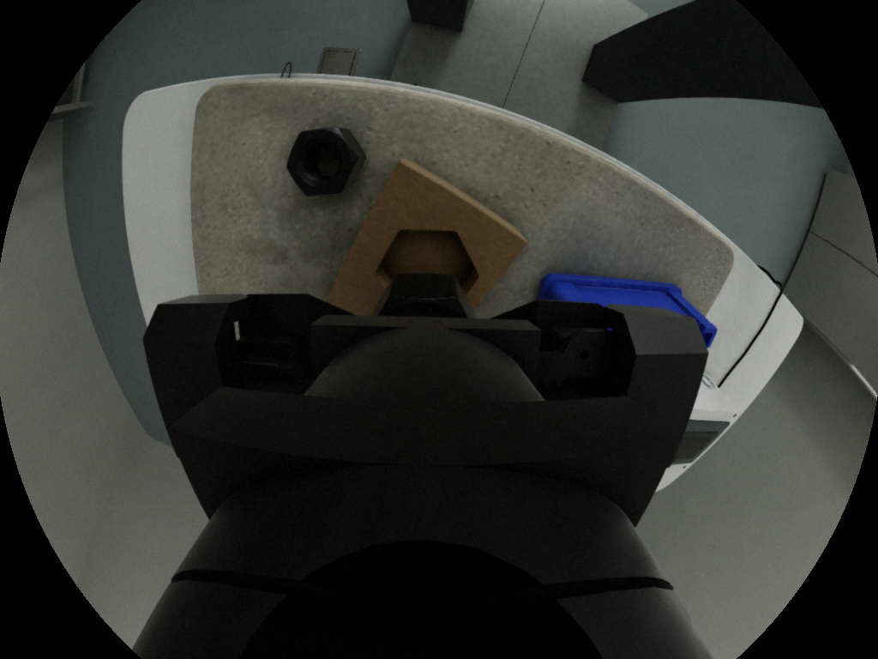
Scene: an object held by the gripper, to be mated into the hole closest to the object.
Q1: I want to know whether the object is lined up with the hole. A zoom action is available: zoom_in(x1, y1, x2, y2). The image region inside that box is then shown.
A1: zoom_in(320, 190, 540, 410)
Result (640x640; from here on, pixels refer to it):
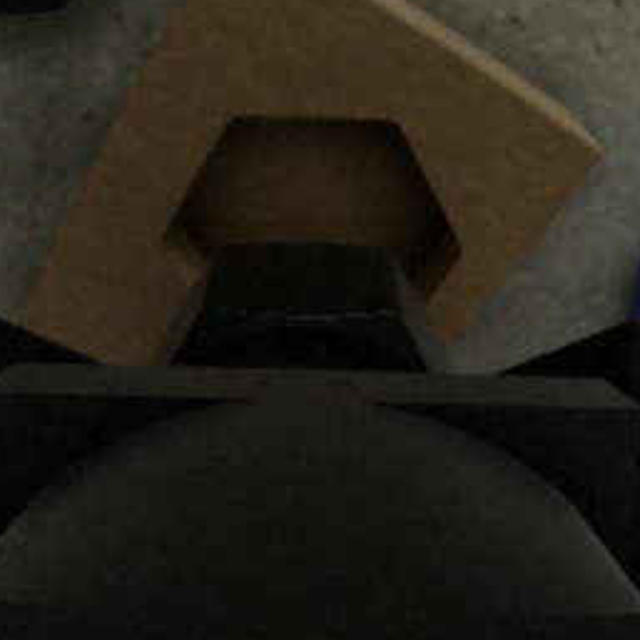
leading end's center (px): (301, 363)
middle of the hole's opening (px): (310, 246)
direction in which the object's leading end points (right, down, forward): [-0.02, -0.58, 0.82]
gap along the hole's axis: 22 mm
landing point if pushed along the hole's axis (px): (306, 310)
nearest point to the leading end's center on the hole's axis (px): (305, 293)

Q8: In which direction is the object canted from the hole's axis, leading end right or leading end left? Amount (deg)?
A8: left, 1°

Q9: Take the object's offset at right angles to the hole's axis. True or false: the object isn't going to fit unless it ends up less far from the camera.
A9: True
